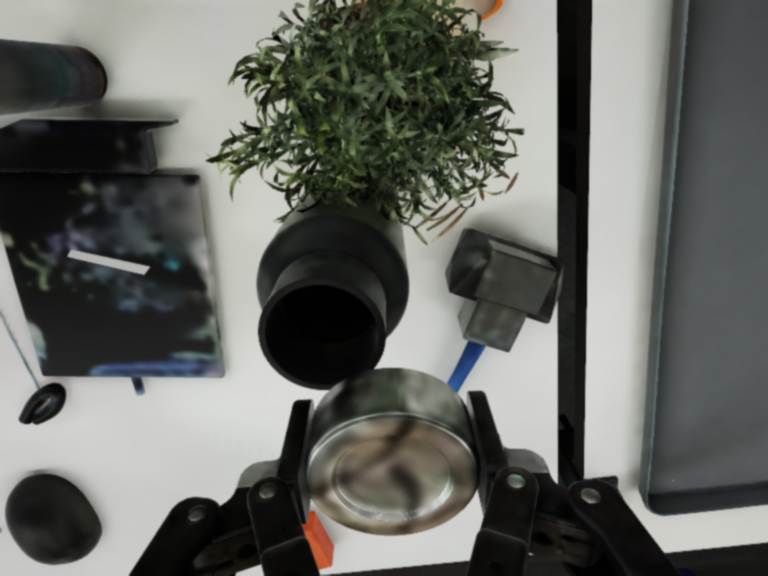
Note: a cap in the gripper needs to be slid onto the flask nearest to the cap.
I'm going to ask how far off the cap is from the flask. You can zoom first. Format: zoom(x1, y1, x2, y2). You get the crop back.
zoom(210, 120, 620, 530)
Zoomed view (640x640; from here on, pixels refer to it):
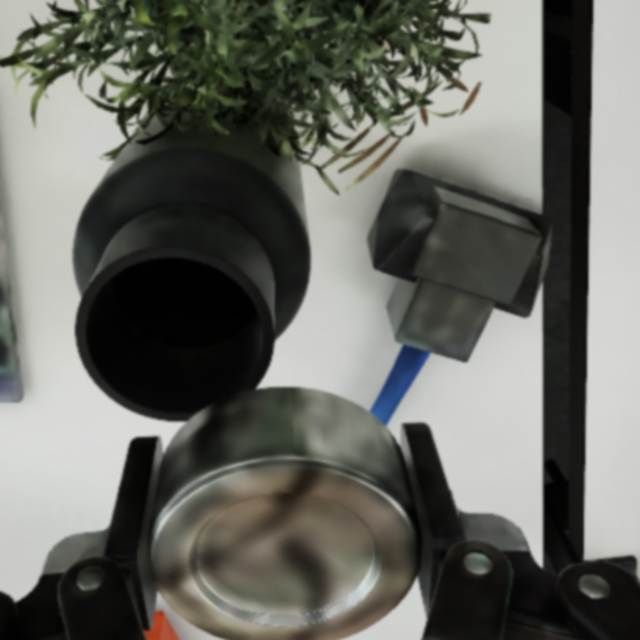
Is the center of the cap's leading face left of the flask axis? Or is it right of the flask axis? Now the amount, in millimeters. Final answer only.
28 mm right
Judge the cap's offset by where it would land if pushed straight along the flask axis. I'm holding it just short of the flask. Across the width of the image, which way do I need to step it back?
To the left.
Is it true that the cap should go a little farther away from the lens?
No
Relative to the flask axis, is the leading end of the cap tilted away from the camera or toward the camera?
Toward
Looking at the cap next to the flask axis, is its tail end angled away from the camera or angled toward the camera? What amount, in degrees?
5 degrees away
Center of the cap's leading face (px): [282, 483]
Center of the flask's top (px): [175, 338]
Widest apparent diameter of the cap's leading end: 248 px
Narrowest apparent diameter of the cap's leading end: 184 px
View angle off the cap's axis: 45 degrees
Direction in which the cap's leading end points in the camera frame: [-0.01, -0.48, 0.88]
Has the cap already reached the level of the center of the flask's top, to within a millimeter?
No
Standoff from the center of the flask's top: 24 mm
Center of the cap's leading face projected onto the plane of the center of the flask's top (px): [281, 423]
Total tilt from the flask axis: 6 degrees
